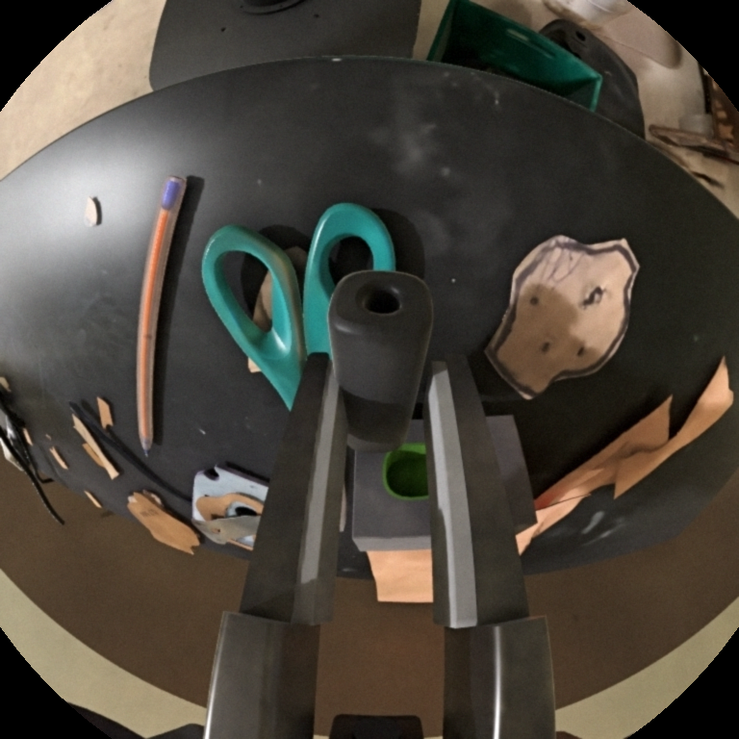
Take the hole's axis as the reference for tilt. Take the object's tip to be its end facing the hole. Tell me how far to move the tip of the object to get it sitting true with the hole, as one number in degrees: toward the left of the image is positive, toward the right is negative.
-4°
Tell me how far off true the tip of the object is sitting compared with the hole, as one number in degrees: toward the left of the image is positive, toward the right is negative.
4°
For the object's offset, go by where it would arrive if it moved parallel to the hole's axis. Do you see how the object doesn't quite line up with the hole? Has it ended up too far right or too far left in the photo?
It's ended up too far left.
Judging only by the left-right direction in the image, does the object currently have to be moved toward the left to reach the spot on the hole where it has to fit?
No
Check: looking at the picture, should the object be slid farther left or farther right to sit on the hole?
Farther right
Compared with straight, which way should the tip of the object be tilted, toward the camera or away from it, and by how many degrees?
Toward the camera, 5°
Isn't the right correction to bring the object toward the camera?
Yes
